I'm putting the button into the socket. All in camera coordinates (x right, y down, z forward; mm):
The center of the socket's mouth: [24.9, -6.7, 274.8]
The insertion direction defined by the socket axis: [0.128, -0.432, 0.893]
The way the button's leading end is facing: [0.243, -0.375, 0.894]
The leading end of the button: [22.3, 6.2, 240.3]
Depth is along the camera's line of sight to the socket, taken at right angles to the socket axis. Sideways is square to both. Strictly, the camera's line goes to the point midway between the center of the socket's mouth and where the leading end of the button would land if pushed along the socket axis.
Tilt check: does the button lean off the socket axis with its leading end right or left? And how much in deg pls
Right, 7°
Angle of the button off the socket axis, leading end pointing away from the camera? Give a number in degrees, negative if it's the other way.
+3
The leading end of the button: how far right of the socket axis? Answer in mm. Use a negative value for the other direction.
+1.9
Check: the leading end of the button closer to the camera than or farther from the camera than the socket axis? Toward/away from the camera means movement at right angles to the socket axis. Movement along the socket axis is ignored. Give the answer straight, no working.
Closer
